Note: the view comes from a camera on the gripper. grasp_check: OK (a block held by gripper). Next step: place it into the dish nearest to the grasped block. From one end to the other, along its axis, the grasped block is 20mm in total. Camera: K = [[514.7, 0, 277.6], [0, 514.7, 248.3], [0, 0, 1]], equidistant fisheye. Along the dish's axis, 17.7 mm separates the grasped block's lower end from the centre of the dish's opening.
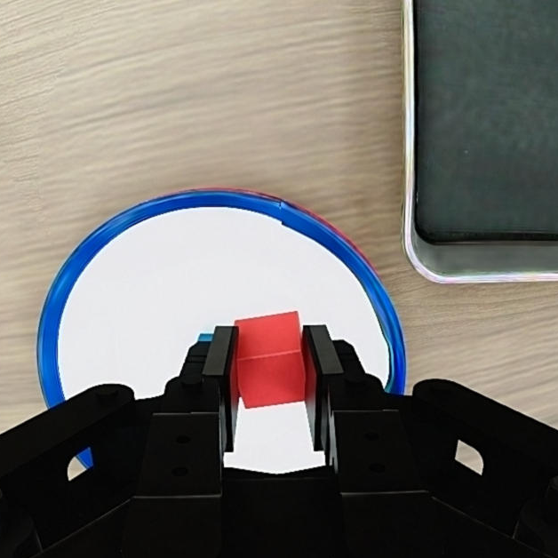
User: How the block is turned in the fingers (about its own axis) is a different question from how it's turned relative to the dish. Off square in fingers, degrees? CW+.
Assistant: -10°
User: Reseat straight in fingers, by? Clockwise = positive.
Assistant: +10°
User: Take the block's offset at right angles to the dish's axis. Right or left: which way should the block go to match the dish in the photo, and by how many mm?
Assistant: Left, 16.9 mm
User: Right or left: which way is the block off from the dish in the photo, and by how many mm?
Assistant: Right, 16.9 mm
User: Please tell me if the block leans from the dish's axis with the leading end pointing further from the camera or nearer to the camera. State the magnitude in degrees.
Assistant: 16° nearer
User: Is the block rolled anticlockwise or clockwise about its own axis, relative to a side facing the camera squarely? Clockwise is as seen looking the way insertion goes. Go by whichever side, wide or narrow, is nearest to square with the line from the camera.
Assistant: Anticlockwise
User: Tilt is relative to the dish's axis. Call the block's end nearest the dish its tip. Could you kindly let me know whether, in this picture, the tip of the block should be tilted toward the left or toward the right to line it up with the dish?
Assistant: The tip should be tilted toward the right.
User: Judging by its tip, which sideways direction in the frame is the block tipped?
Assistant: Left
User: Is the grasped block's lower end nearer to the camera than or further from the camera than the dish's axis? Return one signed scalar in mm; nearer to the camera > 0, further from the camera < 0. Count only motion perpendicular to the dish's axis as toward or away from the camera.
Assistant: 27.7
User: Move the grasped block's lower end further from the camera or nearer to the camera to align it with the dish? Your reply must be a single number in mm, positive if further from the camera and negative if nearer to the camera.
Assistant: 27.7
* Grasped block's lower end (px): (271, 339)
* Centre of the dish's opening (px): (215, 385)
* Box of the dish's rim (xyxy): [42, 196, 400, 525]
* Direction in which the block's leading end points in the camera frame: [-0.02, -0.45, 0.89]
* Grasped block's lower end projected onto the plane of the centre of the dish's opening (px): (271, 322)
